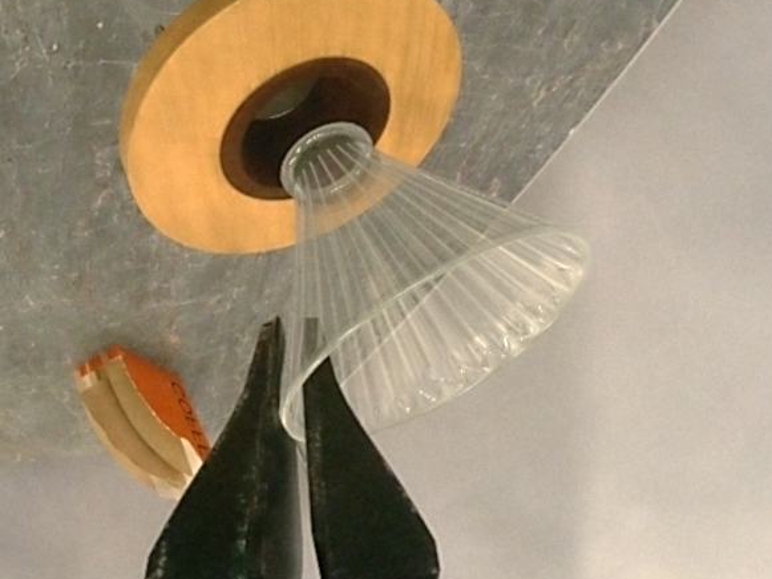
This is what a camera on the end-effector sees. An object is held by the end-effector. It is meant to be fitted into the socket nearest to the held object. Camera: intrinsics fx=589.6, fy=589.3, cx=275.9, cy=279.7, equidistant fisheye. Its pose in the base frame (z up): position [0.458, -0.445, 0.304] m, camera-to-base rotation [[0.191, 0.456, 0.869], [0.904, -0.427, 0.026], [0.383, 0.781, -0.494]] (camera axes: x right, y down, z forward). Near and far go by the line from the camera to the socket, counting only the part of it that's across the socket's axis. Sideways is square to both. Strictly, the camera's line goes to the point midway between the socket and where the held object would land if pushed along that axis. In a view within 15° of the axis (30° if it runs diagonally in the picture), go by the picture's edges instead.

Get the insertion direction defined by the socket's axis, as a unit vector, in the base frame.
[0.00, 0.00, -1.00]

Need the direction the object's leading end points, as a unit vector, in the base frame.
[0.05, 0.00, -1.00]

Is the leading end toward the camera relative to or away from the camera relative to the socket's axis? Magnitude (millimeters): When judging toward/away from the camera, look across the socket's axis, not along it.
Away, 10.9 mm

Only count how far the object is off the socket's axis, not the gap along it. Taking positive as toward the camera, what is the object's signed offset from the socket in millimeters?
-10.9 mm

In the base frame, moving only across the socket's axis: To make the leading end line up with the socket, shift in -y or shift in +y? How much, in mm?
-y, 2.6 mm

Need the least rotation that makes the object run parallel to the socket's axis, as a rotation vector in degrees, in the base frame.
[0, 3, 0]

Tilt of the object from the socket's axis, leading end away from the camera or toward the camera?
Away
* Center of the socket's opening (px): [309, 135]
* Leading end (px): [325, 160]
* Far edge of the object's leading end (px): [342, 185]
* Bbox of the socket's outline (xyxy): [243, 77, 371, 186]
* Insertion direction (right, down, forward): [-0.38, -0.78, 0.49]
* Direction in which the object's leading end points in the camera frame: [-0.37, -0.76, 0.54]
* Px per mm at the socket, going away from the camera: 2.0
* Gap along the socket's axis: 4.3 mm
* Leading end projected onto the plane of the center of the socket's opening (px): [320, 152]
